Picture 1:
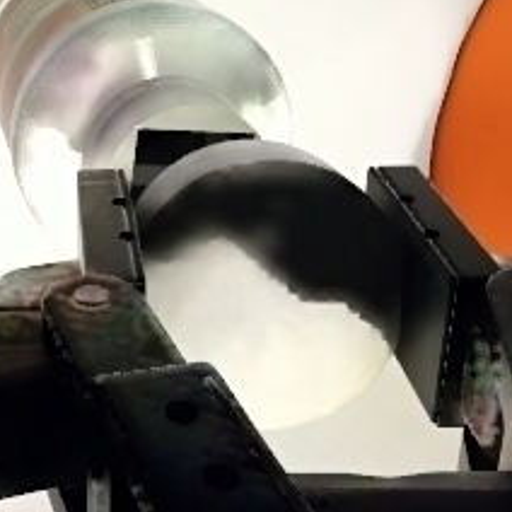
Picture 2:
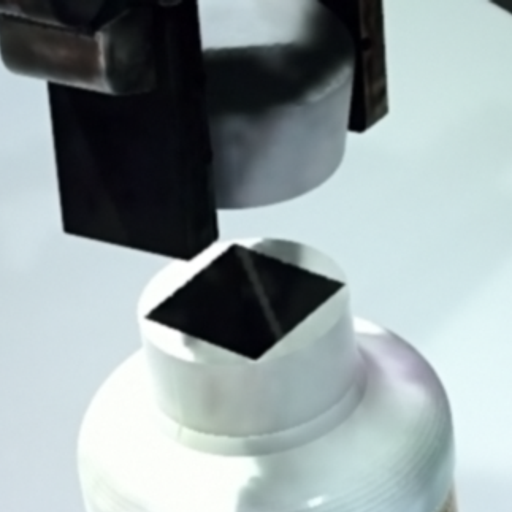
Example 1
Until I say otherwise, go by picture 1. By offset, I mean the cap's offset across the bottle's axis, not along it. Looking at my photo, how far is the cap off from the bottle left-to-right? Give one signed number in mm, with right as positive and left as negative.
+1.0 mm
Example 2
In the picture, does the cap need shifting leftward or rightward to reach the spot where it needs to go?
It needs shifting leftward.
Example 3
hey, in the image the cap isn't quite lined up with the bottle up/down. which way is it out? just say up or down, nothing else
down
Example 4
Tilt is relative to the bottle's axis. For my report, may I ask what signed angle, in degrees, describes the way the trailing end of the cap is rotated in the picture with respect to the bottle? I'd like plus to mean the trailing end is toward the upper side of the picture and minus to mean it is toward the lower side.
+9°
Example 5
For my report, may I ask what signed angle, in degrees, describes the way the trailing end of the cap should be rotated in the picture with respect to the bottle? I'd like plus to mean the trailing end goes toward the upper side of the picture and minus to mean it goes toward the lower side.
-9°
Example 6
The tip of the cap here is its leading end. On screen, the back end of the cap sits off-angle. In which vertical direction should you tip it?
Down
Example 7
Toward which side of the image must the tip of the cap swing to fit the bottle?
Left
